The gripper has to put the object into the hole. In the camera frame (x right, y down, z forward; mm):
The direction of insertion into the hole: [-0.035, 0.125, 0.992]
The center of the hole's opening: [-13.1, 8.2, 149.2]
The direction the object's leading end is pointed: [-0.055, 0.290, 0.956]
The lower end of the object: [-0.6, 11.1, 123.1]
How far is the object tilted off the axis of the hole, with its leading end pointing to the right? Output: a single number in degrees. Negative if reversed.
-1
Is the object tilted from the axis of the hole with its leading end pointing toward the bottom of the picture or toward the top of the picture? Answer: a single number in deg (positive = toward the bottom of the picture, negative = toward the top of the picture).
10
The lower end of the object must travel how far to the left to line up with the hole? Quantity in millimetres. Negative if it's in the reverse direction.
11.6
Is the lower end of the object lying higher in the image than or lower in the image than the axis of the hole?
Lower
